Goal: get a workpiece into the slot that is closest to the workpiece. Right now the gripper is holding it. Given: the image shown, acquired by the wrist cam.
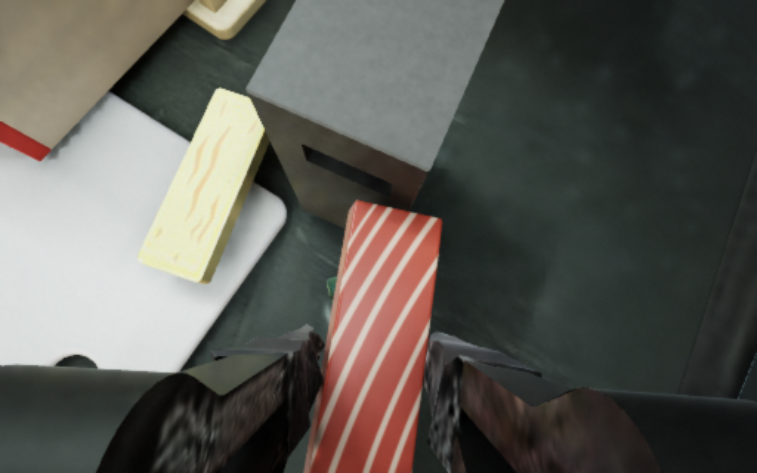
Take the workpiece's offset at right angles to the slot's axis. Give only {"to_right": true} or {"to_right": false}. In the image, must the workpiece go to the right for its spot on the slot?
{"to_right": false}

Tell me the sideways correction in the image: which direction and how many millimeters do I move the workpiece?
Left, 17 mm

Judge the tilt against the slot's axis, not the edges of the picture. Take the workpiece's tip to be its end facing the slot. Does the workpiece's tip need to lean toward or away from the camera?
It needs to lean toward the camera.

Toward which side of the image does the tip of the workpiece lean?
Left

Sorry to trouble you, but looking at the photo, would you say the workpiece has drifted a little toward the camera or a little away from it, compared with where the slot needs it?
away

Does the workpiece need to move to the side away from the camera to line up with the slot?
No
